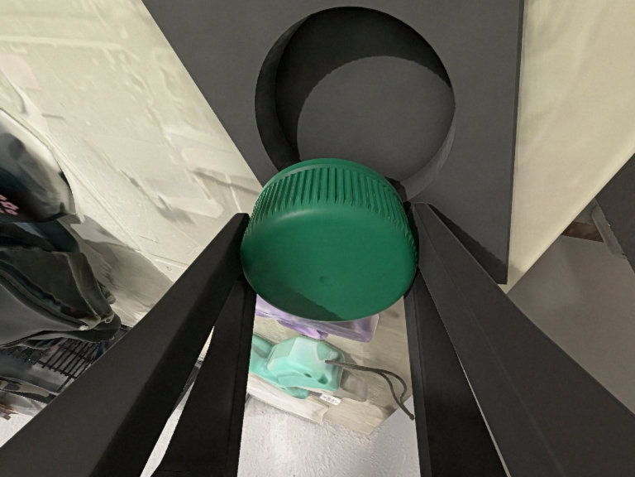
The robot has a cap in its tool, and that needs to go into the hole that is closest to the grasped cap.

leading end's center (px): x=328, y=228
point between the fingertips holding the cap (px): x=327, y=221
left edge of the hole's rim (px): x=255, y=93
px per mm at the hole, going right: 4.2
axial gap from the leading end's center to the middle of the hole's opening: 7.5 mm
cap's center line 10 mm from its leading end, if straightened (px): x=316, y=254
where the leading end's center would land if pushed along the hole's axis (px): x=335, y=211

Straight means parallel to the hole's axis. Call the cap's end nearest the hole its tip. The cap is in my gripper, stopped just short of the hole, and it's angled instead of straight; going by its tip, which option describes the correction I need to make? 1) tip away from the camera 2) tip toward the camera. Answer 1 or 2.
2

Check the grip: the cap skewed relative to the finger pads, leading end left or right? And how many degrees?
1 degree right

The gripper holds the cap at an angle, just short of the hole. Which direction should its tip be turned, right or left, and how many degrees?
Right, 12 degrees

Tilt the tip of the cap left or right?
Right

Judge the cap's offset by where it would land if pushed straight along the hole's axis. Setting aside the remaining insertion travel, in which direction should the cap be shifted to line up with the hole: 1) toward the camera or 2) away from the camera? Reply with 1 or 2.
1

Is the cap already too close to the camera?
No
